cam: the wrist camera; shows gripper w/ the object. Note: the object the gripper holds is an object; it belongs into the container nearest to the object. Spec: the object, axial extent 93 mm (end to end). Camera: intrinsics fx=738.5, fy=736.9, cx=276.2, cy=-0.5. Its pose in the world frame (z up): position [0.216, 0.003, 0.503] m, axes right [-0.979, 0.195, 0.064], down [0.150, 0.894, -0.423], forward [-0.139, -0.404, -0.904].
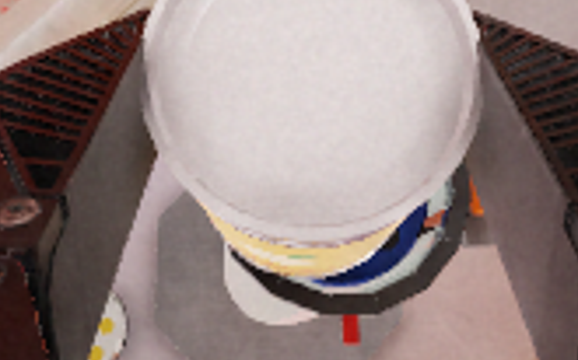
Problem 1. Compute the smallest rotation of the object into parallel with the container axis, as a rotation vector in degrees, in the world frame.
[0, -5, 0]
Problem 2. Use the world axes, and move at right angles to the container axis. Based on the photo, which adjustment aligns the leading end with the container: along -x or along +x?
-x
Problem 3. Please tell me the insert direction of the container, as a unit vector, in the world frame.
[0.00, 0.00, -1.00]
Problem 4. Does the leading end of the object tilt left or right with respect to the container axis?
right
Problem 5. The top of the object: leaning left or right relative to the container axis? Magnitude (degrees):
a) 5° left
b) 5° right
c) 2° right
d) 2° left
a
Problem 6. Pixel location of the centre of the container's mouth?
[342, 173]
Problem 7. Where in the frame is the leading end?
[304, 167]
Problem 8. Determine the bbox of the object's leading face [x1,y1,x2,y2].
[200, 68, 409, 278]
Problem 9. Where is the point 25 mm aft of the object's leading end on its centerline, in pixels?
[305, 148]
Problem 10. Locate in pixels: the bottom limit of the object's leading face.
[306, 279]
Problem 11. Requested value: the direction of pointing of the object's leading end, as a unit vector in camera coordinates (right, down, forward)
[0.02, 0.41, 0.91]
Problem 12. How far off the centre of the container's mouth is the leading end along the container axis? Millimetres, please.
Can't tell exactly from nearly end-on: about 0 to 12 mm. A look from the side would settle it.
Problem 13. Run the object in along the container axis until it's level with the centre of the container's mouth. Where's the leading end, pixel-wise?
[303, 170]
